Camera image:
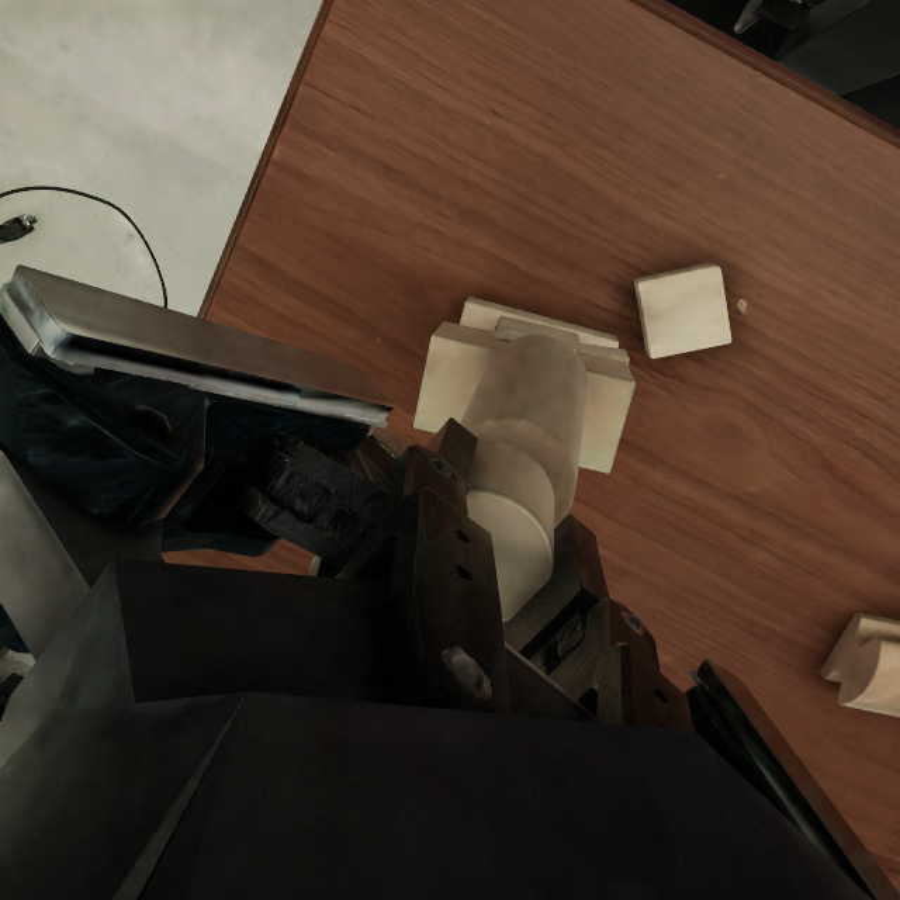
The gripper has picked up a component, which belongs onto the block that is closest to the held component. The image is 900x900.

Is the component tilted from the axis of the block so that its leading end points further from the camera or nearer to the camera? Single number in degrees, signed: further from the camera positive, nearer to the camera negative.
-2
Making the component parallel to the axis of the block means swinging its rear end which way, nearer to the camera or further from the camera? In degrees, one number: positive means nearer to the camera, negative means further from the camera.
2
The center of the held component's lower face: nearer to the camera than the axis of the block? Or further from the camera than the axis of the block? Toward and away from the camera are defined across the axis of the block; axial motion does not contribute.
further
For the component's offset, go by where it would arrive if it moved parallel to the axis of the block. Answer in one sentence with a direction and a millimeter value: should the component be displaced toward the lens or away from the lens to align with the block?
It should be displaced 2.8 mm toward the lens.
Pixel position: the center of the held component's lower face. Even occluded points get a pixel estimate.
[489, 501]
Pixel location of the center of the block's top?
[506, 484]
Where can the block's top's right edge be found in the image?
[575, 496]
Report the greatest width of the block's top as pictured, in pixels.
137 px
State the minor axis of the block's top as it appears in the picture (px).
129 px
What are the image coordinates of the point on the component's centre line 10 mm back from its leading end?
[486, 518]
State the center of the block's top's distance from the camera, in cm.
18.7 cm
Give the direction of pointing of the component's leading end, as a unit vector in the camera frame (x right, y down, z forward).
[0.12, -0.32, 0.94]
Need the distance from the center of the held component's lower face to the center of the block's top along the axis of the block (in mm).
4.7 mm
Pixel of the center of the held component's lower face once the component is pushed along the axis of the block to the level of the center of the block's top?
[491, 493]
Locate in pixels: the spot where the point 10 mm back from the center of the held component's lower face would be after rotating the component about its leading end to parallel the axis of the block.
[486, 517]
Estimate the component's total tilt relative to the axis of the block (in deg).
2 degrees
